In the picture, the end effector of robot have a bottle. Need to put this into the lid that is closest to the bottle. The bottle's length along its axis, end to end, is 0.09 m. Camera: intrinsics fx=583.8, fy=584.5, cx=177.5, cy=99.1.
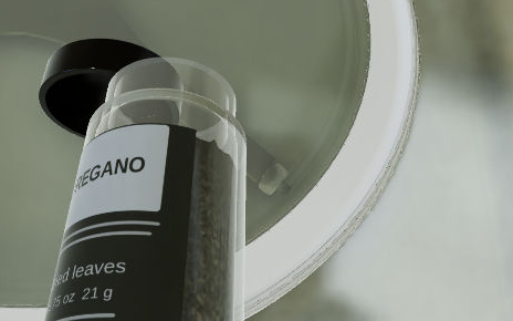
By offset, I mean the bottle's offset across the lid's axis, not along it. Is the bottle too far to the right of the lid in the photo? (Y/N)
Y
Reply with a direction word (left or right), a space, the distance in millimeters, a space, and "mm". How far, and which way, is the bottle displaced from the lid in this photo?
right 17.9 mm
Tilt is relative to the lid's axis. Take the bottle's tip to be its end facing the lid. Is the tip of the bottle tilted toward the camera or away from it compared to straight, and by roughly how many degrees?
Away from the camera, 6°
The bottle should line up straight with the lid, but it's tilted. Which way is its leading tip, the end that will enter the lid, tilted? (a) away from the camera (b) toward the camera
a
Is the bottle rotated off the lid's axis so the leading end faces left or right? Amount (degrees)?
Left, 1°
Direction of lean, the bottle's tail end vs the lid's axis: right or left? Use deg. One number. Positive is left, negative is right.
-1
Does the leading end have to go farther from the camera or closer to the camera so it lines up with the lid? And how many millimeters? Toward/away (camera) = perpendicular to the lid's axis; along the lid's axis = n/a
Farther, 15.9 mm
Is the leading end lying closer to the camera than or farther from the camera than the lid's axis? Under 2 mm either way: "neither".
Closer
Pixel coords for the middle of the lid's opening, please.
(109, 111)
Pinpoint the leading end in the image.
(171, 101)
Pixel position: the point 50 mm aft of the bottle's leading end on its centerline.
(152, 265)
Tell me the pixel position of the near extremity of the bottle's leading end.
(181, 58)
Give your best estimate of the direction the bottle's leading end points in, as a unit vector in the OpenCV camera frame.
[0.08, -0.78, 0.63]
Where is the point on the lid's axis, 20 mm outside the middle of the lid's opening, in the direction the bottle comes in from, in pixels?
(97, 168)
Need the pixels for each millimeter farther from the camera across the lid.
1.6
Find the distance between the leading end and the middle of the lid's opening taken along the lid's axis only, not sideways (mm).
2.5 mm
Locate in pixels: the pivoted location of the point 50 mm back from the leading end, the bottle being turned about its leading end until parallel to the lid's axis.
(147, 271)
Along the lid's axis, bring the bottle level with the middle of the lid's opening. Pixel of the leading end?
(172, 93)
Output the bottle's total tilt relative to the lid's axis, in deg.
6°
